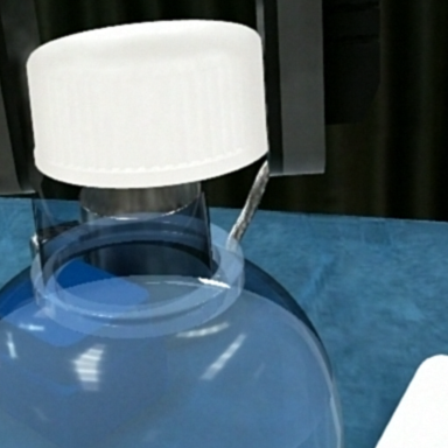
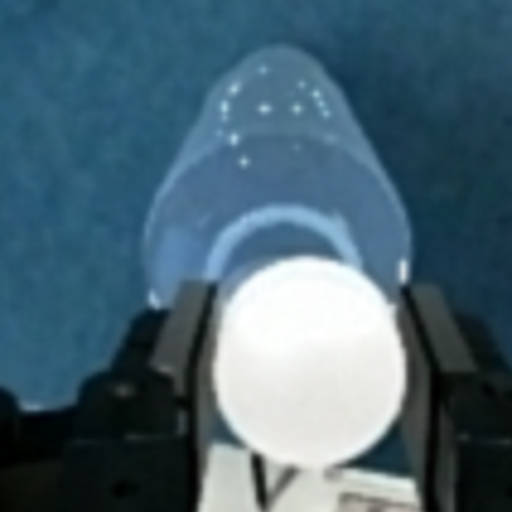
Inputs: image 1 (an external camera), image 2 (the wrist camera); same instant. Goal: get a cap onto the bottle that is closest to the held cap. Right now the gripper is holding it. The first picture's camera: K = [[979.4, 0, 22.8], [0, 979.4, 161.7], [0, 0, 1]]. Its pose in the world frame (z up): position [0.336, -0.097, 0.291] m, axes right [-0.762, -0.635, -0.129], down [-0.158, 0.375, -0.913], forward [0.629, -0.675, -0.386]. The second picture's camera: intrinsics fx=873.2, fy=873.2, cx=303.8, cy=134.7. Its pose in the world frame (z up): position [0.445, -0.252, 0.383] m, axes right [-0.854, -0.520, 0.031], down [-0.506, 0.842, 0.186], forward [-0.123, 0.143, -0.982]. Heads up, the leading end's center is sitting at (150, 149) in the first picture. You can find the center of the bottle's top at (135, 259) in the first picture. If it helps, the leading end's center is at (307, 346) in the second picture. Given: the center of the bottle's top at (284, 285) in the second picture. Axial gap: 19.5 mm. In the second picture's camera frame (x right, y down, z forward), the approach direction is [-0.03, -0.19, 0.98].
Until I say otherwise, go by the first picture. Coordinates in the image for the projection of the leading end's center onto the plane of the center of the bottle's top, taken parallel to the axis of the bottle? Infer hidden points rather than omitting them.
(161, 272)
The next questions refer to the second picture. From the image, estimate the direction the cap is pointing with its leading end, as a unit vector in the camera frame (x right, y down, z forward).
[-0.02, -0.09, 1.00]
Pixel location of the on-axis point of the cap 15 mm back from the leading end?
(310, 377)
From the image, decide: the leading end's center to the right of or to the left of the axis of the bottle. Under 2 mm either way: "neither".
Right
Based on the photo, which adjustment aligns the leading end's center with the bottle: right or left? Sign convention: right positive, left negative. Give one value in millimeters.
-4
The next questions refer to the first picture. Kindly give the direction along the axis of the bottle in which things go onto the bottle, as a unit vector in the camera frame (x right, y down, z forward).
[0.13, 0.91, 0.39]
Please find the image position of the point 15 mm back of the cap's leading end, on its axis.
(141, 41)
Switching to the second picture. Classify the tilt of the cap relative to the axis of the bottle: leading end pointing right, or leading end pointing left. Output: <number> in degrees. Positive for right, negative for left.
0.1
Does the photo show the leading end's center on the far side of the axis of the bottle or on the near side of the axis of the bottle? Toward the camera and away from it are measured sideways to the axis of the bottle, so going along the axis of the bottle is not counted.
Far side
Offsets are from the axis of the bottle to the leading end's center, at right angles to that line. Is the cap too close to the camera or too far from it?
Too far
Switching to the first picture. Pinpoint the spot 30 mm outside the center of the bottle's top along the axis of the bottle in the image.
(116, 68)
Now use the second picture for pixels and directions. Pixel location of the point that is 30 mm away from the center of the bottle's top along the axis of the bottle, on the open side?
(286, 350)
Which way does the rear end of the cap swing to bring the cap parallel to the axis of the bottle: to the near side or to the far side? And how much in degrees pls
Far side, 5.8 degrees
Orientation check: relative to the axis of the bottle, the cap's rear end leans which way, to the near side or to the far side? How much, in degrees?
Near side, 5.8 degrees
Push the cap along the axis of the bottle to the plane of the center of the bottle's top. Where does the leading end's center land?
(304, 305)
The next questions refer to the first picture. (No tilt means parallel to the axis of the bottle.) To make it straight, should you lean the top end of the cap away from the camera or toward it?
toward
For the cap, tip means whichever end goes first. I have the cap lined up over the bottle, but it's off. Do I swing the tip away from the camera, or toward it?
Away from the camera.
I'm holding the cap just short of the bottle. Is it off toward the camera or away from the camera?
It's off toward the camera.
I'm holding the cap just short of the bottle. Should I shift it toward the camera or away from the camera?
I should shift it away from the camera.
